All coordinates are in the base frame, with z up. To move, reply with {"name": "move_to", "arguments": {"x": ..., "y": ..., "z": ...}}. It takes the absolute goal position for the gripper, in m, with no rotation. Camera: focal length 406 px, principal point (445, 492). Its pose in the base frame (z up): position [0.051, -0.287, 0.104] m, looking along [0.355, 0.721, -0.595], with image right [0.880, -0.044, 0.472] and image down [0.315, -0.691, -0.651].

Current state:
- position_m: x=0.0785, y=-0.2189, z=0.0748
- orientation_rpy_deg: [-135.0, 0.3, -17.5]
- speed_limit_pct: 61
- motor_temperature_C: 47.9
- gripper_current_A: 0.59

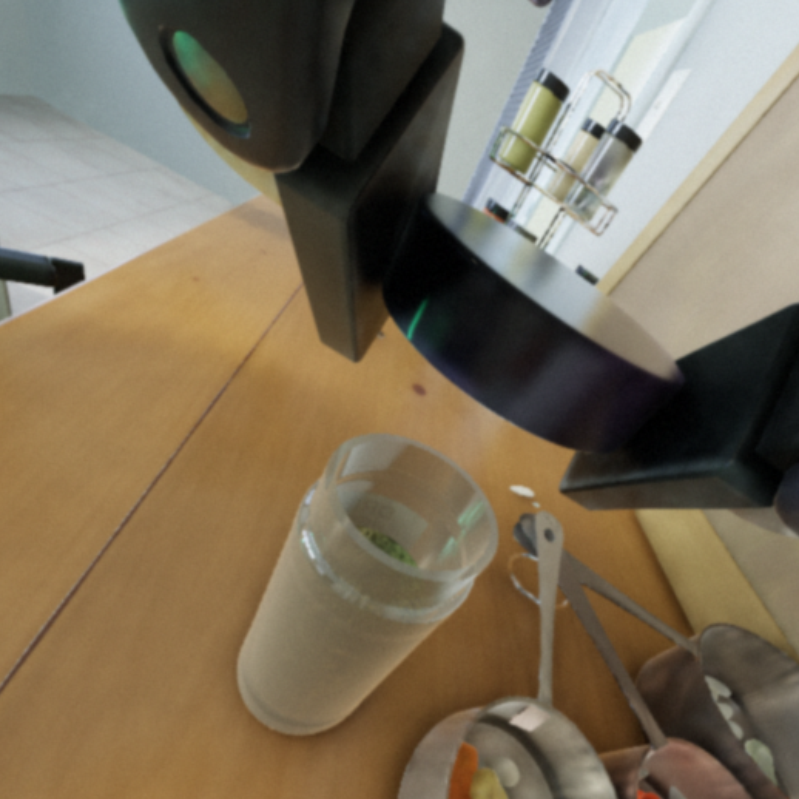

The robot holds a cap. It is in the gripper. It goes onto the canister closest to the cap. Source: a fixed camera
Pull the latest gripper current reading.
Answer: 0.59 A
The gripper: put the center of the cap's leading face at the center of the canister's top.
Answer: {"name": "move_to", "arguments": {"x": 0.0783, "y": -0.2208, "z": 0.0412}}
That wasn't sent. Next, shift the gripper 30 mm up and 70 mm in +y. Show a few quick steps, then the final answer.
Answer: Now at x=0.0785, y=-0.2189, z=0.0748
Move by x=0.0000, y=0.0700, z=0.0300
x: 0.0785 + 0.0000 = 0.0785
y: -0.2189 + 0.0700 = -0.1489
z: 0.0748 + 0.0300 = 0.1048
=> {"name": "move_to", "arguments": {"x": 0.0785, "y": -0.1489, "z": 0.1048}}
